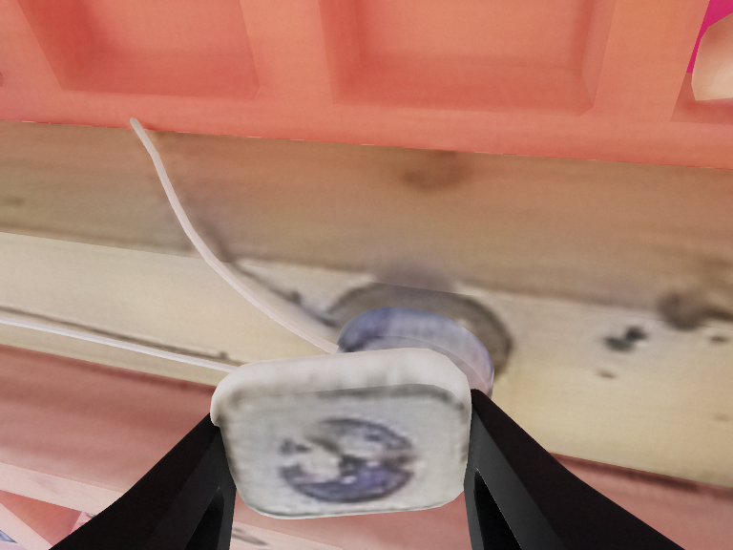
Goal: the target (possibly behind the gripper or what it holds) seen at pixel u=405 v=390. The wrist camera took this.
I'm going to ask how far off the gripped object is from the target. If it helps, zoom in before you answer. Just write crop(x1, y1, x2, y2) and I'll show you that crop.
crop(190, 120, 610, 540)
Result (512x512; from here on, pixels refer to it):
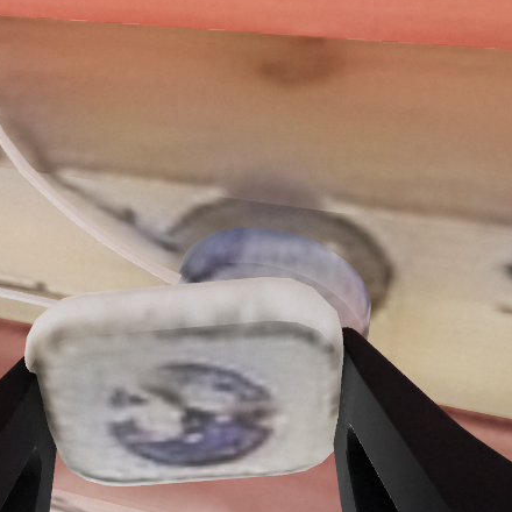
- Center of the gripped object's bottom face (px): (191, 360)
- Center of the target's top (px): (263, 328)
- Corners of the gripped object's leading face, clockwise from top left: (29, 291), (326, 265), (328, 418), (82, 437)
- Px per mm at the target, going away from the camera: 3.1
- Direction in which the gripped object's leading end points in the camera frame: [-0.02, -0.60, 0.80]

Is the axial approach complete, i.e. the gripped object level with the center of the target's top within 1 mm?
No
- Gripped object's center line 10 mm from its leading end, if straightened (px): (174, 418)
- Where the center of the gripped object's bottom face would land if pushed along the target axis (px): (211, 294)

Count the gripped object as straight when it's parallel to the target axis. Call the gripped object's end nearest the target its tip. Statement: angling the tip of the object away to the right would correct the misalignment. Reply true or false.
true

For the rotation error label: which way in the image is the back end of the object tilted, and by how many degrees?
Right, 13°

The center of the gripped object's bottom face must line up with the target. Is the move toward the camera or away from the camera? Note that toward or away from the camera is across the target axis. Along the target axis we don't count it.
Away

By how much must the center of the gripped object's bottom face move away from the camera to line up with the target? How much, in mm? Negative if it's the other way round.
5.9

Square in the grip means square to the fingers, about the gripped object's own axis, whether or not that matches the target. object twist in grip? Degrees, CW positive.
-6°

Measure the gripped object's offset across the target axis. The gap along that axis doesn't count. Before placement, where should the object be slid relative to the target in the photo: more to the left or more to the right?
It should be slid more to the right.

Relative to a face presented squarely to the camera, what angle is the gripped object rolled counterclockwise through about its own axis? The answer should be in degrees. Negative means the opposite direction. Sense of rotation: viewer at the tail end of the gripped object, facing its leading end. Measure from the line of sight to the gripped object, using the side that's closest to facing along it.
7

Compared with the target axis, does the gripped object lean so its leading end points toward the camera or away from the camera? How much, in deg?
Away, 12 degrees

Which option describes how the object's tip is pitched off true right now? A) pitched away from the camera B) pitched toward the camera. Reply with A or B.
A
